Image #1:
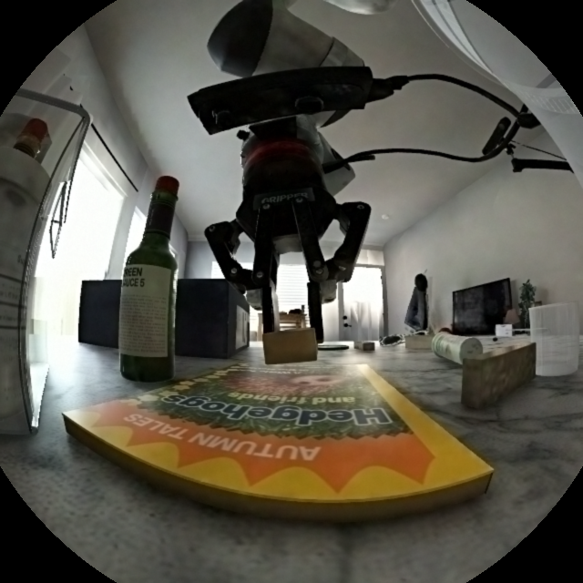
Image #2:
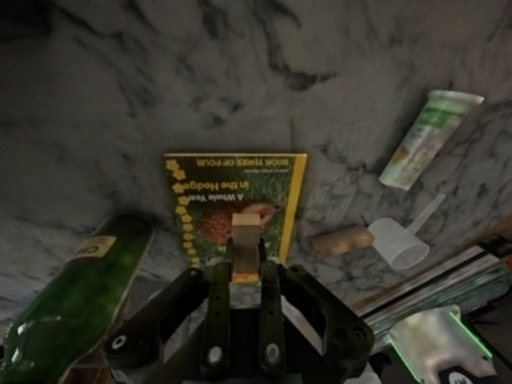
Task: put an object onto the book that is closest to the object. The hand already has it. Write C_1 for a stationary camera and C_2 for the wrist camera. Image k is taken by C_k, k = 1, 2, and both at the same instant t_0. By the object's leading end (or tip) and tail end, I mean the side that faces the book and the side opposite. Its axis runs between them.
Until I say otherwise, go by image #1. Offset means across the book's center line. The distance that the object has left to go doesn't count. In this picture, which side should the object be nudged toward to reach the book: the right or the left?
It should be nudged toward the left.
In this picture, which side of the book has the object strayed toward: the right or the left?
It has strayed toward the right.
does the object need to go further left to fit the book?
yes
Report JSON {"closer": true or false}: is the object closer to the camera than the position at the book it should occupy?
{"closer": false}
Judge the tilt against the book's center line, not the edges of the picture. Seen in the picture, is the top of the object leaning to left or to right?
left
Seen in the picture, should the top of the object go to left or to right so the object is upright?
right
